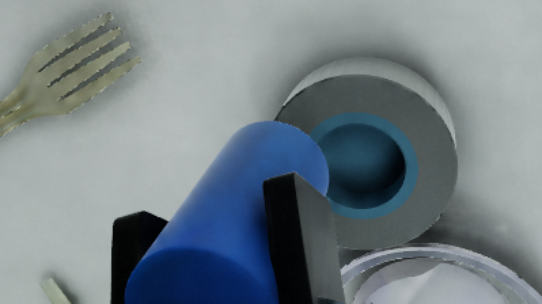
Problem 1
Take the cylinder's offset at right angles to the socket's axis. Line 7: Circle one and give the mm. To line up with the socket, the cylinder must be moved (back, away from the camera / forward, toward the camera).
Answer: Back, away from the camera, 8.5 mm

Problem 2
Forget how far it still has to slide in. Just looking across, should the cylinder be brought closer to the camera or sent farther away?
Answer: farther away

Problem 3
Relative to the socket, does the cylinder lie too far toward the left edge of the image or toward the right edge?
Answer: It lies too far toward the left edge.
